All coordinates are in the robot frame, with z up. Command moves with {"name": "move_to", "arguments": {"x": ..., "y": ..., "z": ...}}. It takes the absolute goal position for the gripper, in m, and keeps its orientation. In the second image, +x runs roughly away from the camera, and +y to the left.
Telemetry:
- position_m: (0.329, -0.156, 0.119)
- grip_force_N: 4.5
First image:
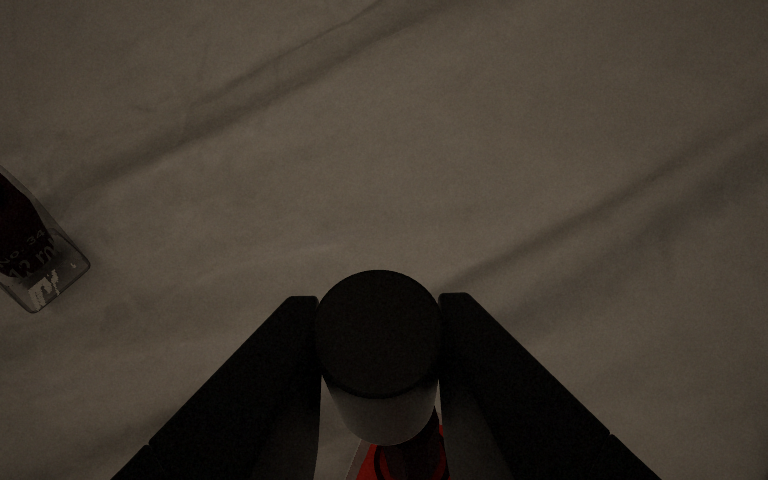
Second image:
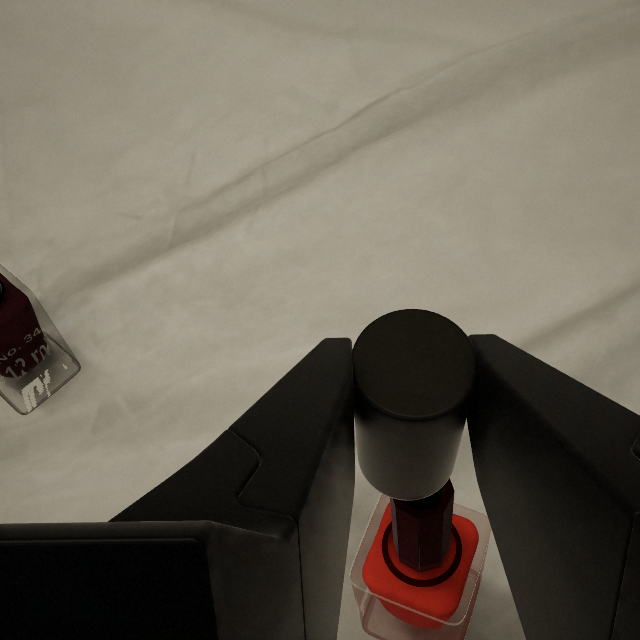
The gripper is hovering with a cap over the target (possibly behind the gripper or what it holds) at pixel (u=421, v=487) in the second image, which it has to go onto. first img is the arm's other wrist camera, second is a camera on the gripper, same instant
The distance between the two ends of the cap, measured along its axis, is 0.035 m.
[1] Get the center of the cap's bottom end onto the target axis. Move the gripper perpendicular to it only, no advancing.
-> {"name": "move_to", "arguments": {"x": 0.332, "y": -0.159, "z": 0.119}}
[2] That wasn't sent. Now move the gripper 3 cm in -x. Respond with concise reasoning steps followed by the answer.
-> Now at (0.329, -0.156, 0.119)
Move by (-0.030, 0.000, 0.000)
x: 0.329 - 0.030 = 0.299
y: -0.156 + 0.000 = -0.156
z: 0.119 + 0.000 = 0.119
Answer: {"name": "move_to", "arguments": {"x": 0.299, "y": -0.156, "z": 0.119}}
